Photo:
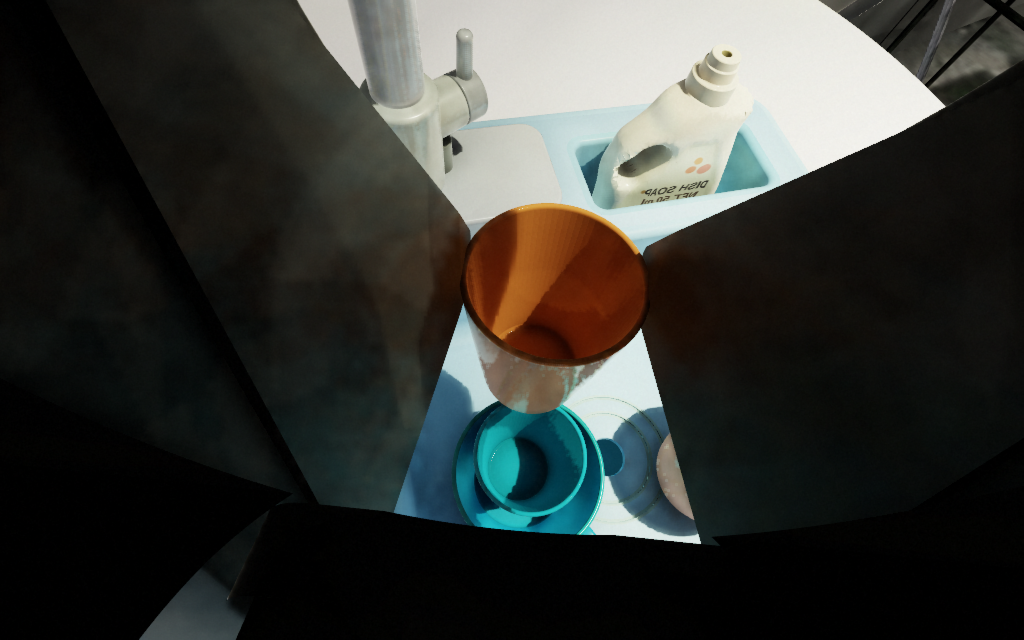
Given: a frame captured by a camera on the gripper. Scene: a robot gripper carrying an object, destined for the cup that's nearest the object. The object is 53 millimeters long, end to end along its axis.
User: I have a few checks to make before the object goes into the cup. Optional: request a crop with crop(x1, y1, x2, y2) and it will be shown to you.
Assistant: crop(290, 220, 680, 610)
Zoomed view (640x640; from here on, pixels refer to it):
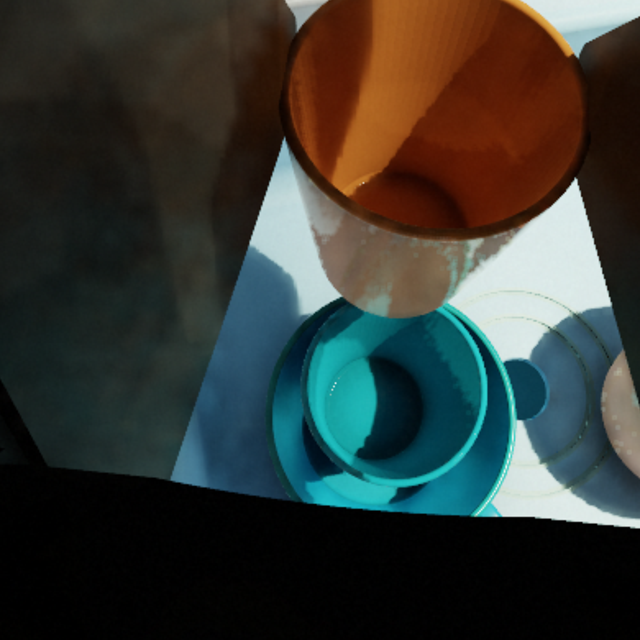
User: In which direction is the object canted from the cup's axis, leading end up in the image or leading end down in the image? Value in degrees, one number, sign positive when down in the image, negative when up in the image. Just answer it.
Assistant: 4
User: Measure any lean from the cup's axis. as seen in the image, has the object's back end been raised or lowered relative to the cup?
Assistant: it's been raised.
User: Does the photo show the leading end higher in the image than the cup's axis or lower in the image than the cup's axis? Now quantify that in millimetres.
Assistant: higher, 22.6 mm
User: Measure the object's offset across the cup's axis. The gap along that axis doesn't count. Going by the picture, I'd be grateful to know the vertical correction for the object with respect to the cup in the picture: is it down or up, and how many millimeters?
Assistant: Down, 22.6 mm
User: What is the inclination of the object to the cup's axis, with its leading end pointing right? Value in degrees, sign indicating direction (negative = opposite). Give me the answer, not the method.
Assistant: 1
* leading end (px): [395, 242]
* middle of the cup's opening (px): [395, 384]
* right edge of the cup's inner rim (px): [481, 385]
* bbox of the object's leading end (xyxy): [316, 172, 473, 319]
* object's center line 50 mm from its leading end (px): [434, 101]
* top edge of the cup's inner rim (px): [393, 297]
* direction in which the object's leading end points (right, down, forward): [-0.07, 0.47, 0.88]
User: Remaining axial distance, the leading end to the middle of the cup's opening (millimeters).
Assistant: Can't tell exactly from nearly end-on: probably 24 to 42 mm. A side view would settle it.
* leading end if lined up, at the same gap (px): [415, 363]
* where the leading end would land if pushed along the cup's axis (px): [379, 281]
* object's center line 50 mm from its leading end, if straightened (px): [442, 124]
